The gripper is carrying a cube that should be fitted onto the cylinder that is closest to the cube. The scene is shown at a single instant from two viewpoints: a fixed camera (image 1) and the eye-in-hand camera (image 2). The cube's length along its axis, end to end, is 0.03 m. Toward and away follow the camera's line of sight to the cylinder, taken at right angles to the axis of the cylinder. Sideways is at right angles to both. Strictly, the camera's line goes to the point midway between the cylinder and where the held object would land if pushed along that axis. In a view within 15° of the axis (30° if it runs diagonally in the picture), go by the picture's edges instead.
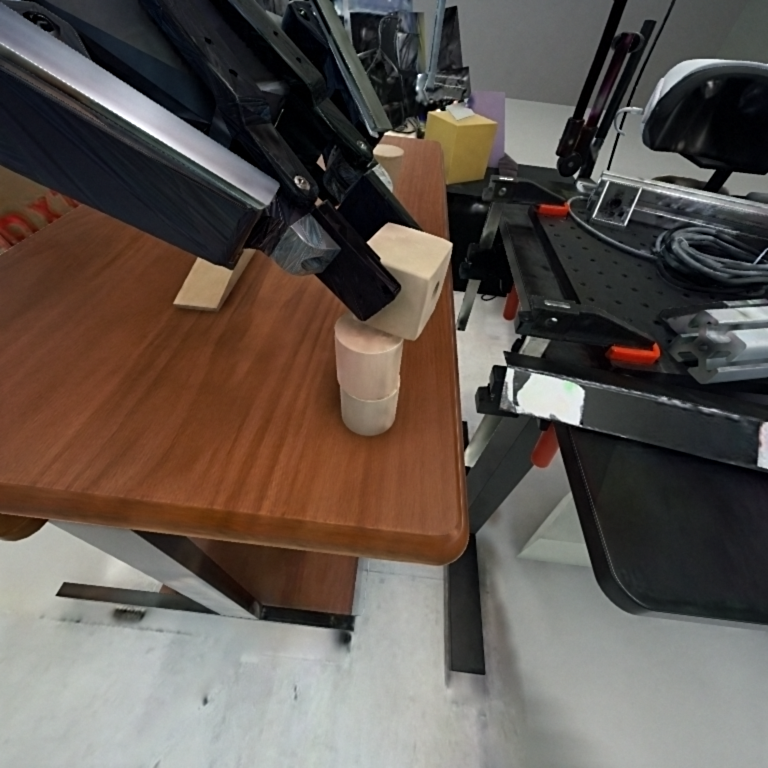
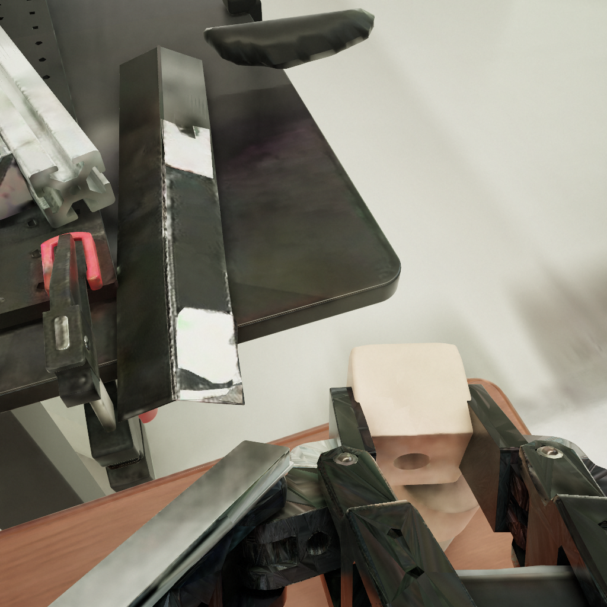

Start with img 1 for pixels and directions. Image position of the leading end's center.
(396, 312)
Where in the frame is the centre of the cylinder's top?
(369, 328)
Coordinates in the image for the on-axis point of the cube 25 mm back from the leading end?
(405, 258)
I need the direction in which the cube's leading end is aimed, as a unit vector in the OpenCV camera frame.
[-0.11, 0.64, 0.76]
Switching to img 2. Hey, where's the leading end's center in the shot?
(398, 440)
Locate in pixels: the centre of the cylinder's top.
(444, 463)
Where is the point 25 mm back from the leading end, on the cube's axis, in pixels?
(409, 396)
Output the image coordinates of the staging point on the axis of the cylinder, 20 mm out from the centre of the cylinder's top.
(457, 432)
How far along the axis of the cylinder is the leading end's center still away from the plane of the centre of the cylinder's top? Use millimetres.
2.1 mm
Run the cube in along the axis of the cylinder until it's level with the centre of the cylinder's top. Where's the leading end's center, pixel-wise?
(397, 443)
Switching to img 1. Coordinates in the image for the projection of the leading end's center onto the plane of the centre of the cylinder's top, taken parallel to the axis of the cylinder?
(395, 316)
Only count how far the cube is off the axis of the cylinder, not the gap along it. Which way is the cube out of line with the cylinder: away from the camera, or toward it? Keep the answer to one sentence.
It is out of line away from the camera.
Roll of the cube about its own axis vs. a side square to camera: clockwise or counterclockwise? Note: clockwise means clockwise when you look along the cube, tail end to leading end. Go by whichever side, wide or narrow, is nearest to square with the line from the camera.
clockwise
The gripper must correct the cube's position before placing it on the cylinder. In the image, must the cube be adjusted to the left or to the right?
To the left
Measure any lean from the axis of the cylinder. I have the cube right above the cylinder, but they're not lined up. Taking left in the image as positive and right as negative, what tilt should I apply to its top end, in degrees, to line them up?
2°
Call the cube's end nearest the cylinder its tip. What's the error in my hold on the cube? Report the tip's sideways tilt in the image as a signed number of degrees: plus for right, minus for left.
-2°
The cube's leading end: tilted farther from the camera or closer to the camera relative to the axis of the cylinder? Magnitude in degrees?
farther, 1°
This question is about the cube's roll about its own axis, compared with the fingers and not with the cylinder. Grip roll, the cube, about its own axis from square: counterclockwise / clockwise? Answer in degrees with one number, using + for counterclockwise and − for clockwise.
0
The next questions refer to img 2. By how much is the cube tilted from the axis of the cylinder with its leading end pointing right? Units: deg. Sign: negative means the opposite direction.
1
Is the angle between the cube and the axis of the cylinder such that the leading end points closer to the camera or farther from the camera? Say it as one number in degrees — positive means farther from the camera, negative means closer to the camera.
-2
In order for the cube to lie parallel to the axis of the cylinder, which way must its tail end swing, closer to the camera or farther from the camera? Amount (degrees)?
closer, 2°
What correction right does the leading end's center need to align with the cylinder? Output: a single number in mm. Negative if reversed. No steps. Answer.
14.4
